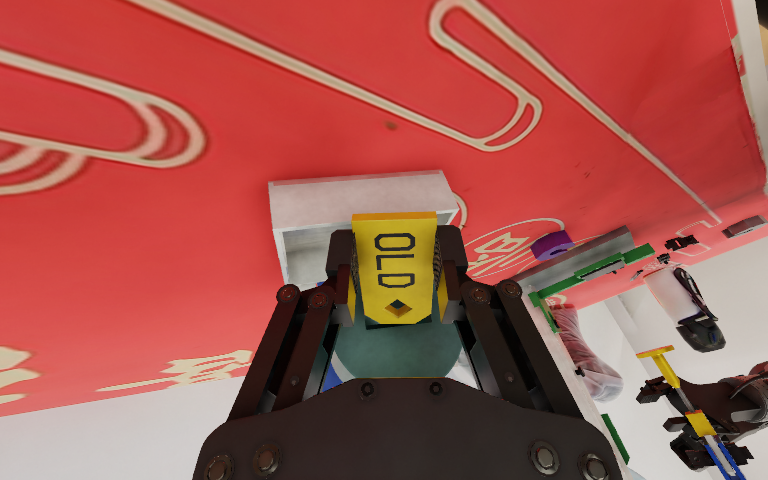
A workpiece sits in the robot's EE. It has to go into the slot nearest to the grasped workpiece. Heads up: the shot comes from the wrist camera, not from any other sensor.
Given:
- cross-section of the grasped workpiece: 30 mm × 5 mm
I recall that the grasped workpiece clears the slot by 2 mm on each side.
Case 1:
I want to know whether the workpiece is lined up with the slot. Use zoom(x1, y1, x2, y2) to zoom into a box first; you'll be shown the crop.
zoom(330, 200, 530, 400)
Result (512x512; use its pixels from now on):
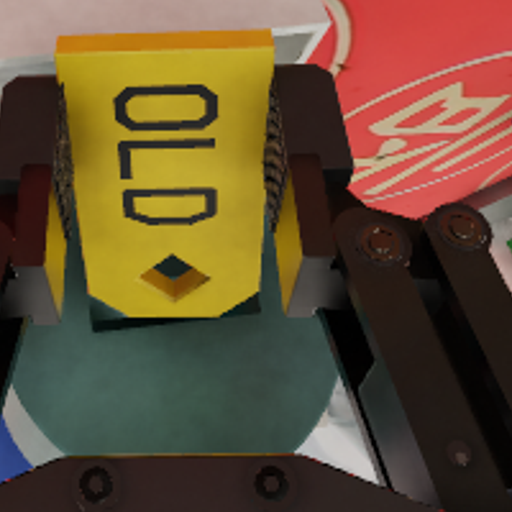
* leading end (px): x=174, y=306
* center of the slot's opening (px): x=174, y=299
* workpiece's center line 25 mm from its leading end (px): x=170, y=212
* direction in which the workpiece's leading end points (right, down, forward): [0.05, 0.78, 0.62]
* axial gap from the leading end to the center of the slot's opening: 9 mm
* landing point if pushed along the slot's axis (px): x=165, y=319

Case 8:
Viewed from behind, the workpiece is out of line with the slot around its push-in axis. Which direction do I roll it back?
Counterclockwise

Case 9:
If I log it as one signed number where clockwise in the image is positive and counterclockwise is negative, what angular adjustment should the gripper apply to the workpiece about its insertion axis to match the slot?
-12°

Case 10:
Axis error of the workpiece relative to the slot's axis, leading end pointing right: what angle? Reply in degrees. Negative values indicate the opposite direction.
12

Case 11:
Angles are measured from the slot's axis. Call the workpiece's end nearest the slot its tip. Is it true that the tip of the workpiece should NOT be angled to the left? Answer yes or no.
no

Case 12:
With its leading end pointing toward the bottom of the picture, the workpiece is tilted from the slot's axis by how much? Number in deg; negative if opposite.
21

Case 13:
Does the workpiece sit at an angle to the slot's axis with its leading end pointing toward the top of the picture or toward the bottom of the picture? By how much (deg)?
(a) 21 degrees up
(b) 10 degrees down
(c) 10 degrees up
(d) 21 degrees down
d

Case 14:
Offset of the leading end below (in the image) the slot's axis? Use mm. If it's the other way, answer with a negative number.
4

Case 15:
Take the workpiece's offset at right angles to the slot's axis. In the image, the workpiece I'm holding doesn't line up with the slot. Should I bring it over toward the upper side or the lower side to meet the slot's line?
upper
